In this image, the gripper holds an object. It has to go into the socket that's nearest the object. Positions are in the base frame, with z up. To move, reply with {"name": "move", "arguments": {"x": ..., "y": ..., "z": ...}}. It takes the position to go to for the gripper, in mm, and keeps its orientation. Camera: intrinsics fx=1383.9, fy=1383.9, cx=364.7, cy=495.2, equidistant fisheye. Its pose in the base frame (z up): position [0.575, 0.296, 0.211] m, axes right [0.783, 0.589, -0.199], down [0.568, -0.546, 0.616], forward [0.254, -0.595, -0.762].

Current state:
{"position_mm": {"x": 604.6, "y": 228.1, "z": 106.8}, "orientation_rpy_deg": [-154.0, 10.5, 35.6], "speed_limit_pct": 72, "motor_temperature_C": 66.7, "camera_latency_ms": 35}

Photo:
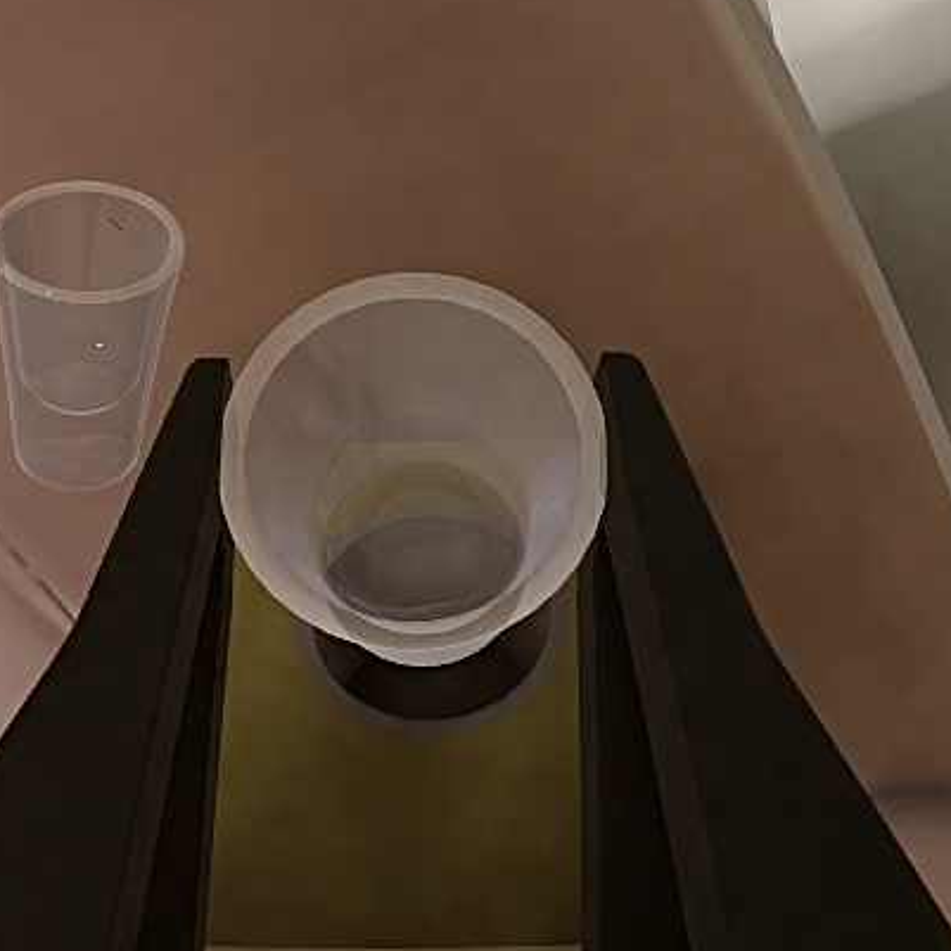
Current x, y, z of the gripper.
{"x": 604.6, "y": 228.1, "z": 106.8}
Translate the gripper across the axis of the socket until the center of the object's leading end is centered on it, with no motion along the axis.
{"name": "move", "arguments": {"x": 605.1, "y": 228.3, "z": 107.4}}
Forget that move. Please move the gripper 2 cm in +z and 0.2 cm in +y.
{"name": "move", "arguments": {"x": 604.6, "y": 230.1, "z": 126.8}}
